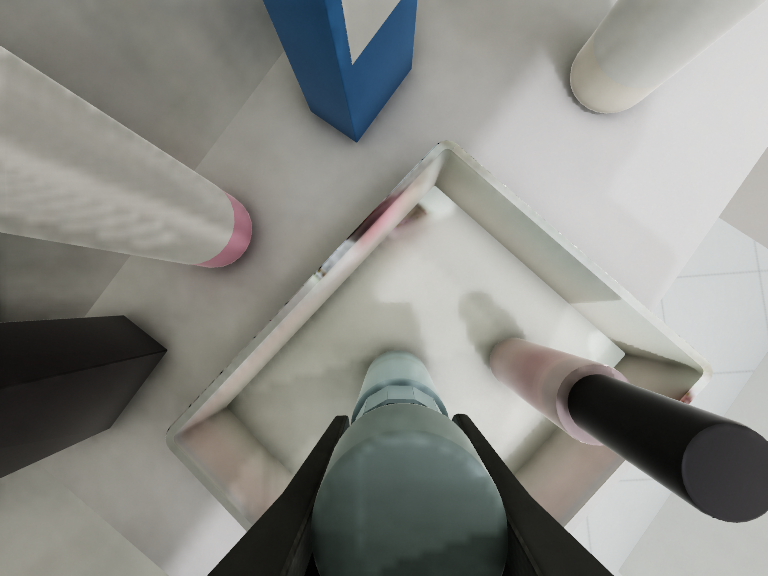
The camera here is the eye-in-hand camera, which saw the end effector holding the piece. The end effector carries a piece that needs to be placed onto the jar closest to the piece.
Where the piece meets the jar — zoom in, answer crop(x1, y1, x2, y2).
crop(270, 306, 540, 576)
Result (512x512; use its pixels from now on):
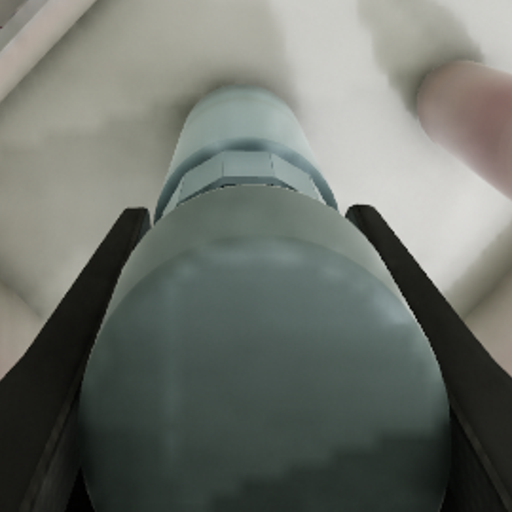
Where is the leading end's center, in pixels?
(254, 328)
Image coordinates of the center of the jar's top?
(249, 277)
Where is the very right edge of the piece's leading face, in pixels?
(400, 321)
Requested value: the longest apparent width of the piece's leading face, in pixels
302 px
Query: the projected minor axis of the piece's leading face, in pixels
287 px
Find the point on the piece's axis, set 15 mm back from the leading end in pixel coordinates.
(262, 430)
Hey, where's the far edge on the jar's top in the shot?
(256, 382)
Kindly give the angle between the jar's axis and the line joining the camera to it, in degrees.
32°
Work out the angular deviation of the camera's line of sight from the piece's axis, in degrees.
36°
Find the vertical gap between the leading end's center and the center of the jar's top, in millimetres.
15.3 mm
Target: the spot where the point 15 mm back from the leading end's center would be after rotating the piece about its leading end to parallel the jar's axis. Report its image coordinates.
(261, 430)
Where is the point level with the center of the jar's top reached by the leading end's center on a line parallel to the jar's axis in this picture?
(250, 263)
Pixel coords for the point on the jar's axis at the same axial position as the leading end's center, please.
(253, 345)
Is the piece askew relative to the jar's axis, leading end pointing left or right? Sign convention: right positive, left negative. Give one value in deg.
-1
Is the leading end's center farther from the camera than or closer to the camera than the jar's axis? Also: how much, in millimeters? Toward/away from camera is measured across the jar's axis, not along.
closer, 2.4 mm
